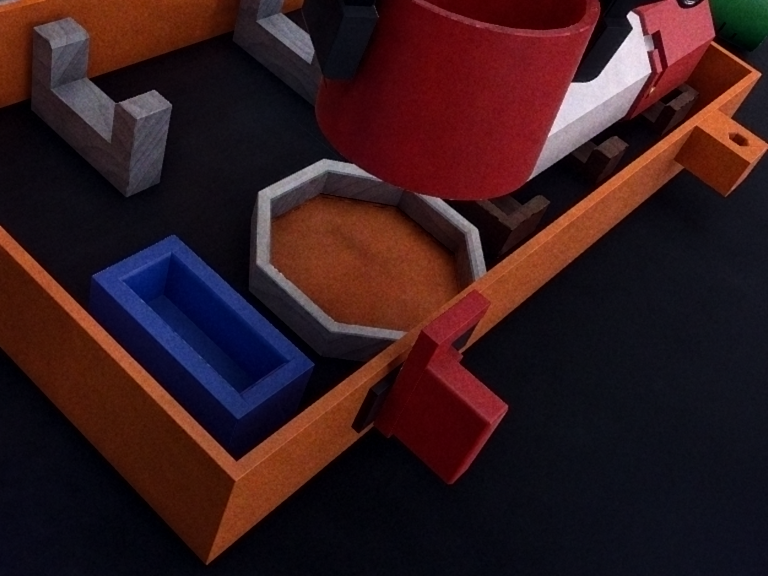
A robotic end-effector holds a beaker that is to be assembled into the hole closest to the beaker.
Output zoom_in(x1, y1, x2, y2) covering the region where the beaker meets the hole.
zoom_in(240, 0, 710, 470)
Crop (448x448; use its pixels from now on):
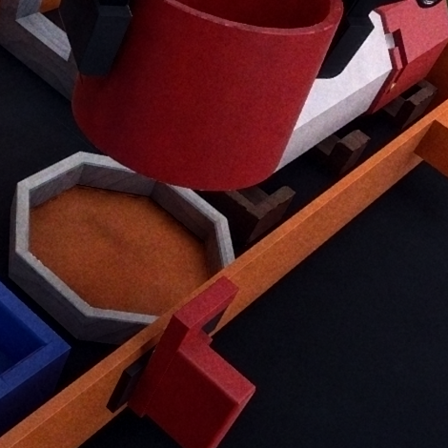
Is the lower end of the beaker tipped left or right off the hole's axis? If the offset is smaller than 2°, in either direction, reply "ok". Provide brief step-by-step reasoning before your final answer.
Lower end at (177, 124)
30 mm back along its center line: (211, 18)
If it were straight, that would be at (219, 25)
The difference has a component of 9.6 px left
At about 4.25 px/mm, that's 9.6 / 4.25 = 2.3 mm
Its top leans asin(2.3 / 30) = 4° that way, so its lower end points right
Answer: right
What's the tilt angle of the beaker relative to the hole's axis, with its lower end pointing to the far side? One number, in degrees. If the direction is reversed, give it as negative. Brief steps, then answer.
If it were straight, the beaker would be seen about 55° from end-on
It's seen about 60° from end-on
Its top leans 60 - 55 = 5° to the far side, so its lower end points to the near side
Answer: -5
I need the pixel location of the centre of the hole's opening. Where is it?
(129, 233)
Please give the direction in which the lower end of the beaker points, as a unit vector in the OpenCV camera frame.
[-0.24, 0.72, 0.65]
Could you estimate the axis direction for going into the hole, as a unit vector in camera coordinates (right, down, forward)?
[-0.29, 0.65, 0.70]
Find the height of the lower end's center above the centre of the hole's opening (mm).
41.7
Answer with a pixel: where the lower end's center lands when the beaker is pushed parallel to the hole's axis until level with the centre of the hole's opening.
(131, 234)
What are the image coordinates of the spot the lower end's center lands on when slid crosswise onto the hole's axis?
(174, 123)
